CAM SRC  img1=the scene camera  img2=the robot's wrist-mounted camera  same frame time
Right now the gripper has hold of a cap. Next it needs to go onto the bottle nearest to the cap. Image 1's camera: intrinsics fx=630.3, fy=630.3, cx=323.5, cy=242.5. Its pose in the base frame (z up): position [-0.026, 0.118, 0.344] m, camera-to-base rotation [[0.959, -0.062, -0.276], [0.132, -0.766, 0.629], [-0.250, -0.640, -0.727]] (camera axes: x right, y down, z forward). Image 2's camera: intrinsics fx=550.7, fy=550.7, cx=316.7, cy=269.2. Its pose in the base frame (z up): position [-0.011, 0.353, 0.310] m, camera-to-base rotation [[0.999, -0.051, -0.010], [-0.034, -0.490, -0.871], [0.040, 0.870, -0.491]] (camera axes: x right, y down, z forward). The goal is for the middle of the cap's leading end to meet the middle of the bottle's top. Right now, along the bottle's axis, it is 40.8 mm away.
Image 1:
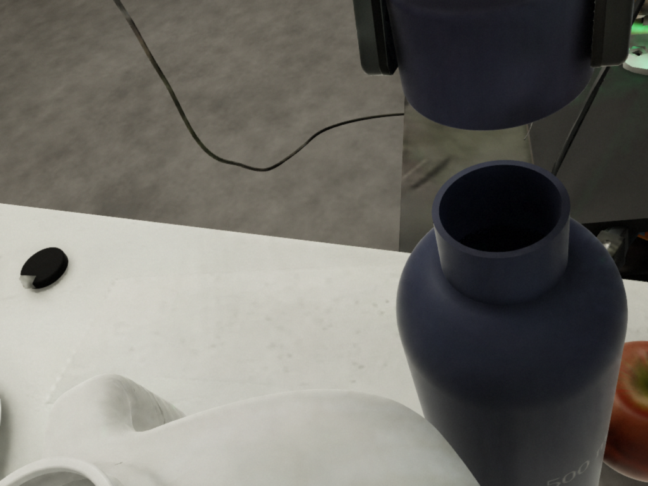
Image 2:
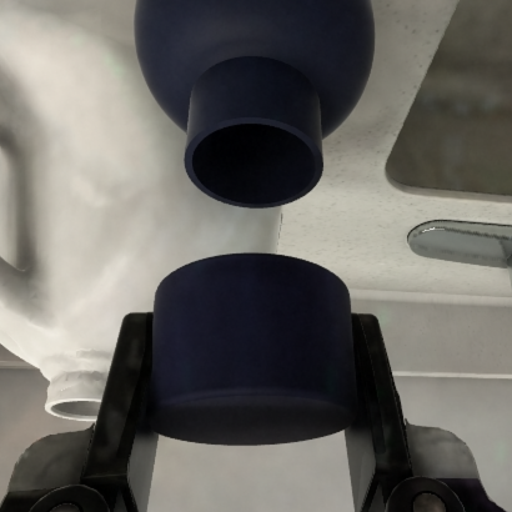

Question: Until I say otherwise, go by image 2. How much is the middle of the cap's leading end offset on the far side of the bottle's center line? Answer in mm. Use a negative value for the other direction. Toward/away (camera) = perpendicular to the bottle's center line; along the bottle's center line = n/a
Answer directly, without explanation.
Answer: -4.1
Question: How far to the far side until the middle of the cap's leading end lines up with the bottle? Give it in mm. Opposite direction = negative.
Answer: 4.1
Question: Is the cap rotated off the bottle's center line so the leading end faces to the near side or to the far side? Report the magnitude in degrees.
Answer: 0°
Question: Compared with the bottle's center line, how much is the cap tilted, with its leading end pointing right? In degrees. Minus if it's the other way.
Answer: 0
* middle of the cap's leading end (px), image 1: (494, 71)
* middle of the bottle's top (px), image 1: (498, 206)
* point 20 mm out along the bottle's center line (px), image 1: (494, 151)
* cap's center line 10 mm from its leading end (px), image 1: (492, 33)
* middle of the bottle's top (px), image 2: (254, 167)
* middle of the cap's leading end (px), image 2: (254, 299)
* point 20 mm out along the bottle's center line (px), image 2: (253, 231)
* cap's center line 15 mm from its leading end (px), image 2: (253, 364)
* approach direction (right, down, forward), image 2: [-0.04, -0.87, 0.49]
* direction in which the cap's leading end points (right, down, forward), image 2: [-0.05, -0.87, 0.48]
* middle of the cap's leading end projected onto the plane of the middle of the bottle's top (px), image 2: (256, 157)
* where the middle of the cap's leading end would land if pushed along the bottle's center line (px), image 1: (502, 195)
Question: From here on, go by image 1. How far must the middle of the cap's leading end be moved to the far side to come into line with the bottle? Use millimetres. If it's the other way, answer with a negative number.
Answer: -3.9
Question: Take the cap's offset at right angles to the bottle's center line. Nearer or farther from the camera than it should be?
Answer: farther
